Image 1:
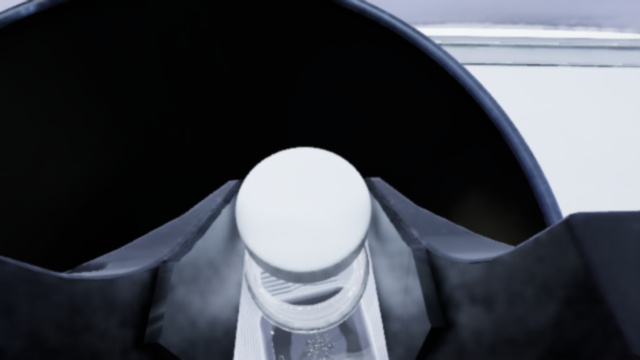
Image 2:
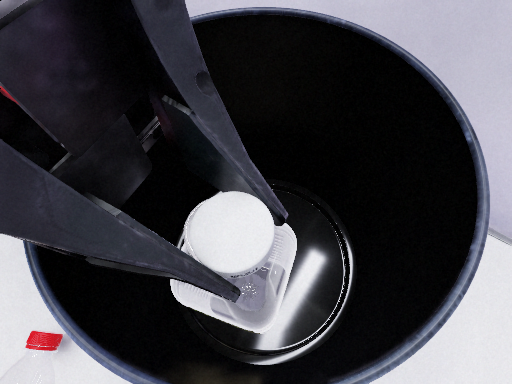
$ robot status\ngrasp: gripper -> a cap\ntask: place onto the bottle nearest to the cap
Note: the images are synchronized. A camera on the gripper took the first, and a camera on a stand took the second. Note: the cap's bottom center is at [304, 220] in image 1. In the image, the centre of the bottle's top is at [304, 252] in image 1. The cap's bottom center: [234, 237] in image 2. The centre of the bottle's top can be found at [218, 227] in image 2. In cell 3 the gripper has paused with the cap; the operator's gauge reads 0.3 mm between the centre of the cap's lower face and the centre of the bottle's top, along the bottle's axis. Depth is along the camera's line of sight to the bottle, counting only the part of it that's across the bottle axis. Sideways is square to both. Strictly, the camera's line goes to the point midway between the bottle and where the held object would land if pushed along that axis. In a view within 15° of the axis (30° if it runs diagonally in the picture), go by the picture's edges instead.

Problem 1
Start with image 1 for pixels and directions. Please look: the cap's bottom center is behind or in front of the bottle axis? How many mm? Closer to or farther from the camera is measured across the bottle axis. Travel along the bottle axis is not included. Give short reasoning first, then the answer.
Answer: Image 1: bottom at [304, 220], bottle at [304, 252]
Image 2: bottom at [234, 237], bottle at [218, 227]
Let g be the gap along the axis, d the offset away from image 1's camera, and s the offset to the right in image 1
s ≈ 1.4 mm
In image 1 it looks 9.5 mm out along the axis: 0.32 g + 0.95 d - 0.02 s = 9.5
In image 2 it looks -8.0 mm out along the axis: 0.38 g - 0.74 d - 0.56 s = -8.0
Solving: g = 0.3 mm, d = 9.9 mm
So: 9.9 mm behind
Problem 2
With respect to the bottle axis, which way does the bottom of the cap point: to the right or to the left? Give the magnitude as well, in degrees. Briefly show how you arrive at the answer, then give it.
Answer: Bottom at [304, 220]
10 mm back along its center line: [303, 207]
If it were straight, that would be at [303, 207]
The difference has a component of 0.2 px to the right
At about 3.44 px/mm, that's 0.2 / 3.44 = 0.1 mm
Its back end leans asin(0.1 / 10) = 1° that way, so its bottom points to the left
So: 1° left
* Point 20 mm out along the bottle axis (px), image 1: [300, 227]
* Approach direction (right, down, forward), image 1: [0.02, 0.46, 0.89]
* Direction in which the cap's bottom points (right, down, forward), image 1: [0.01, 0.46, 0.89]
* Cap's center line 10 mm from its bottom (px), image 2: [232, 230]
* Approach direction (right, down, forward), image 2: [0.05, 0.45, 0.89]
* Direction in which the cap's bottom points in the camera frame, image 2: [0.06, 0.44, 0.89]
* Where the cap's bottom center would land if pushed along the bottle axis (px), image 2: [234, 237]
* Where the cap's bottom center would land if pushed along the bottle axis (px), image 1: [304, 220]
